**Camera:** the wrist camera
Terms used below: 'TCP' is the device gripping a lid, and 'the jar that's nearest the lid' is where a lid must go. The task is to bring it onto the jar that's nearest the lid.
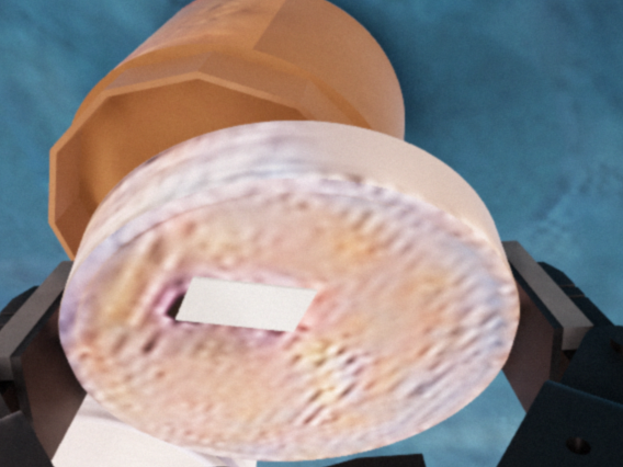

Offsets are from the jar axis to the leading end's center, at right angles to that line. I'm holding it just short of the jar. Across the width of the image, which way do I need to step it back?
To the left.
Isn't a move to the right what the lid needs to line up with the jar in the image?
No
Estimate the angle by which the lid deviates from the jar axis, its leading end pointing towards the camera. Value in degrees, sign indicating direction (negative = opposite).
3
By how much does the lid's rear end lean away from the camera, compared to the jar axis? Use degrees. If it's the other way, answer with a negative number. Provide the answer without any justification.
3
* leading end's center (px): x=295, y=290
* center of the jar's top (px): x=216, y=236
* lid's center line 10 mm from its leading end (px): x=296, y=330
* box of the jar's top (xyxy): [47, 71, 392, 358]
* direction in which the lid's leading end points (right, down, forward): [-0.07, -0.61, 0.79]
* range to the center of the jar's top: 13.3 cm
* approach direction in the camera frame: [0.11, -0.51, 0.85]
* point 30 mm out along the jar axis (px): x=167, y=342
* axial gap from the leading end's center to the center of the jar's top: 10.1 mm
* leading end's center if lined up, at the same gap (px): x=202, y=267
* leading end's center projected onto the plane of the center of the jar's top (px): x=303, y=258
